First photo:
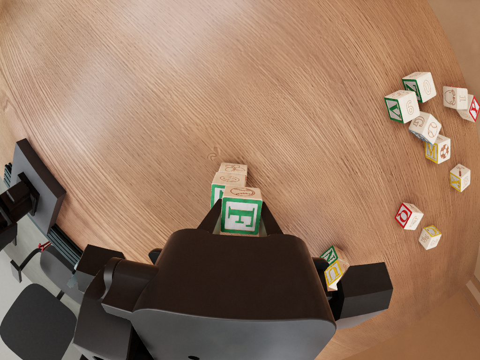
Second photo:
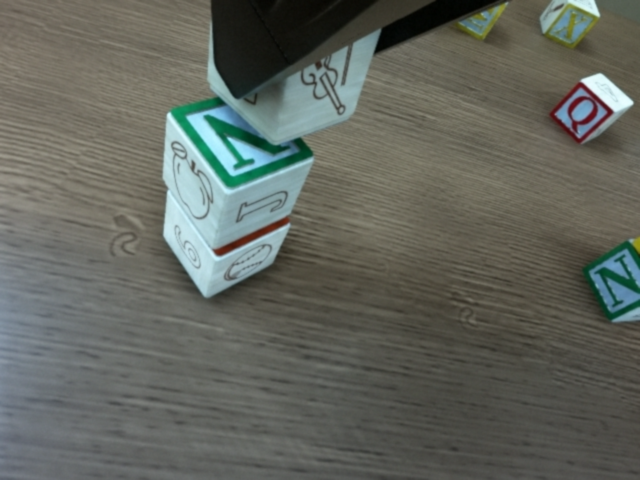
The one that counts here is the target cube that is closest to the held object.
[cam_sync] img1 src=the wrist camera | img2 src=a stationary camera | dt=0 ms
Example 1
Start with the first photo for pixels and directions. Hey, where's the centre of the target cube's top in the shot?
(226, 200)
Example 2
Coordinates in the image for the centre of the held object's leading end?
(241, 202)
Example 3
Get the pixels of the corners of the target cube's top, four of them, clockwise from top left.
(211, 184), (244, 188), (241, 215), (210, 211)
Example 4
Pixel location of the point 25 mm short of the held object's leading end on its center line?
(240, 214)
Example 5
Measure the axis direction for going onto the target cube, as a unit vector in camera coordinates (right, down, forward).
[0.05, -0.41, 0.91]
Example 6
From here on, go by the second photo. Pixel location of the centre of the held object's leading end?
(281, 102)
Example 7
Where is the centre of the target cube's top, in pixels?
(244, 132)
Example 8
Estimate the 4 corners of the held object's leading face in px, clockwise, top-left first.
(206, 86), (287, 66), (352, 118), (273, 147)
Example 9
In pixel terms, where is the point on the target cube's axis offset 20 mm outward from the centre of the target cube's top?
(260, 72)
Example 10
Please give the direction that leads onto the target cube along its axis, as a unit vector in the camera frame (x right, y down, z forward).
[-0.31, 0.53, 0.79]
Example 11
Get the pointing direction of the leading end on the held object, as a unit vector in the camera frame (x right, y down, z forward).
[-0.23, 0.65, 0.73]
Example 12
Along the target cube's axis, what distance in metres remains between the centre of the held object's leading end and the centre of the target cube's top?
0.005 m
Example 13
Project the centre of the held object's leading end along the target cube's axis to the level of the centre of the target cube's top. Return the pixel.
(277, 114)
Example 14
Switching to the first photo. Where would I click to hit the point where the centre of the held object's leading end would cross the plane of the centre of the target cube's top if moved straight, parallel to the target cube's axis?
(241, 199)
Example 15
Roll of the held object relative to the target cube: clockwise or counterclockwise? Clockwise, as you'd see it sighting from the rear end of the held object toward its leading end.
Counterclockwise
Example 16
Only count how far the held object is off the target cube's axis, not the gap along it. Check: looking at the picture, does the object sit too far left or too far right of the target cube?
Too far right
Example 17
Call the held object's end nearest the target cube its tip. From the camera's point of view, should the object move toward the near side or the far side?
Toward the far side.
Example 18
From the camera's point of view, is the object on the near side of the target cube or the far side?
The near side.
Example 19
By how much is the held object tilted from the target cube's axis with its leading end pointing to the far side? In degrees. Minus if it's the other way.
9
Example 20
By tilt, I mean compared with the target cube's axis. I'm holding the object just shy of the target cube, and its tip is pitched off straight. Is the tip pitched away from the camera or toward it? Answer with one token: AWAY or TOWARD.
AWAY
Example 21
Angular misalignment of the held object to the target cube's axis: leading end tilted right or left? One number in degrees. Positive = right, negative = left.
0
